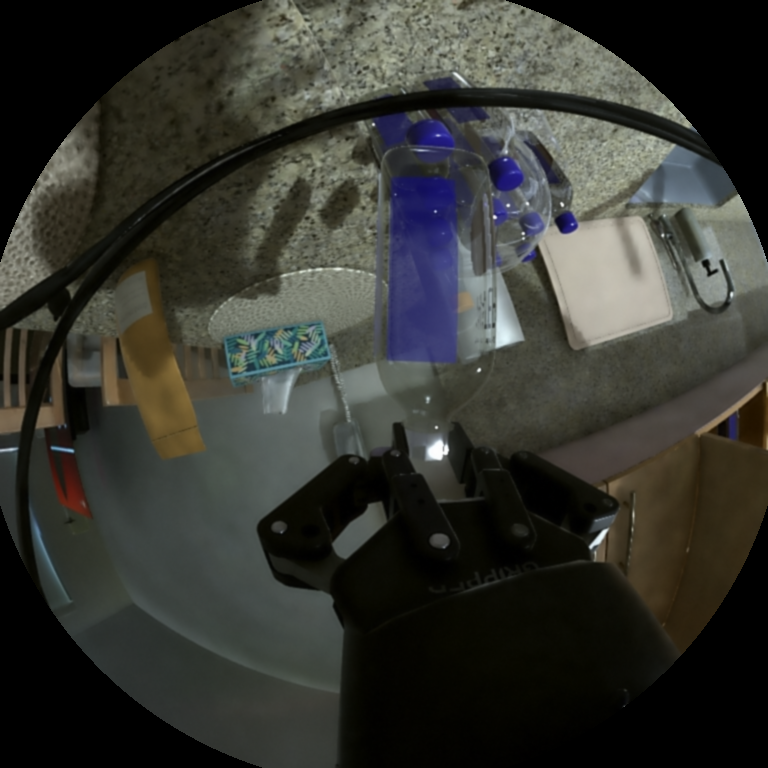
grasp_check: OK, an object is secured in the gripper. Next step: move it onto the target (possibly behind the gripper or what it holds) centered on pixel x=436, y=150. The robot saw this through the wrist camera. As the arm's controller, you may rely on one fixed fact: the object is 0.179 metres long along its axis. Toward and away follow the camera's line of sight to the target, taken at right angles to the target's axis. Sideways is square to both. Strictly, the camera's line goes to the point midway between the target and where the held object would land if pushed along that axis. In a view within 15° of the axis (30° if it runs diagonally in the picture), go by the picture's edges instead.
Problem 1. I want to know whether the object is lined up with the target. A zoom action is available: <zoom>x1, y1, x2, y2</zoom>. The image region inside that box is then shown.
<zoom>380, 90, 580, 290</zoom>
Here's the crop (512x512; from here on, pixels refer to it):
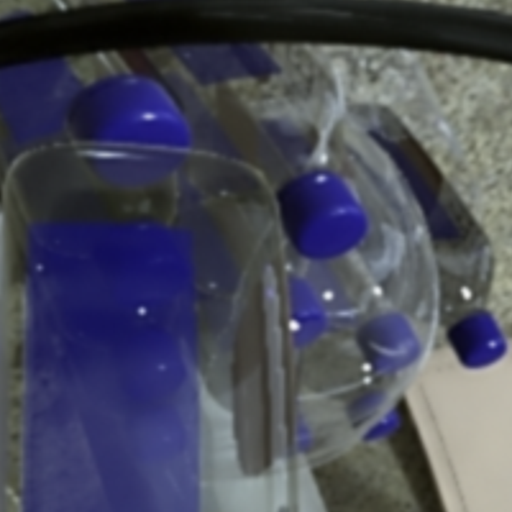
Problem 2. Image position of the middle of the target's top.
(143, 155)
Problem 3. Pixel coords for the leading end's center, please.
(131, 203)
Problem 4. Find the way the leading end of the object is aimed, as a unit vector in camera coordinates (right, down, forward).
[0.03, -0.99, -0.15]
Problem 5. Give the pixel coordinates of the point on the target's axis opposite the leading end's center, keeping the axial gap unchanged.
(171, 200)
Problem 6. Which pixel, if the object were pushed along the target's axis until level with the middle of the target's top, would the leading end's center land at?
(105, 158)
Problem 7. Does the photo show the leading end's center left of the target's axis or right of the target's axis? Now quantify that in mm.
left, 9 mm
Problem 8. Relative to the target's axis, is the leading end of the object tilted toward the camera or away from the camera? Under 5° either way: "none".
none
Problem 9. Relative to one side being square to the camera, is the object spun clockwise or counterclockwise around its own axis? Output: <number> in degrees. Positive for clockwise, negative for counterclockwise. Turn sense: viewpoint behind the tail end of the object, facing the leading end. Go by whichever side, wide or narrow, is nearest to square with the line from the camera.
6.7
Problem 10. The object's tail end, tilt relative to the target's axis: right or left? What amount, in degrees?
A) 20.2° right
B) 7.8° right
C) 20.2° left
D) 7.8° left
C
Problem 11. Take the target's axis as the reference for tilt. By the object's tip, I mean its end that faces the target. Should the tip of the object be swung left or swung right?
It should be swung left.
